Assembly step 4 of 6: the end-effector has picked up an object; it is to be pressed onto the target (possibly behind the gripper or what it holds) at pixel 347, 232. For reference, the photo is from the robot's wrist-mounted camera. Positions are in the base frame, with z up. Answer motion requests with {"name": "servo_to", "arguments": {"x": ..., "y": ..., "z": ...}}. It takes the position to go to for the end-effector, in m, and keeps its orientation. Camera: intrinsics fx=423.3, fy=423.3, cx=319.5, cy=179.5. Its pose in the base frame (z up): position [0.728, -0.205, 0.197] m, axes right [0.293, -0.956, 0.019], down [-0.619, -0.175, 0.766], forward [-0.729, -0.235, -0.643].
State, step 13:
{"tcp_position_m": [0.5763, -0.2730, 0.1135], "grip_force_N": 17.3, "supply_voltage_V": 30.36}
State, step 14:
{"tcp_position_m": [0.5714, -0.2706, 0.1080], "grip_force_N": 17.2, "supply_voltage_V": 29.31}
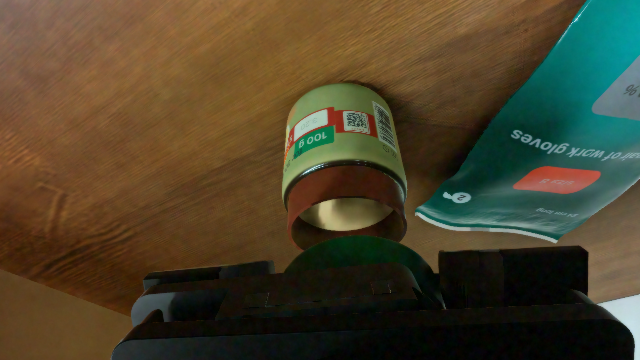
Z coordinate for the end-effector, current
0.1080 m
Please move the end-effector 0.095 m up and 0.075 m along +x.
{"name": "servo_to", "arguments": {"x": 0.6464, "y": -0.2706, "z": 0.2030}}
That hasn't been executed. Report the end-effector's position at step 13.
[0.5763, -0.2730, 0.1135]
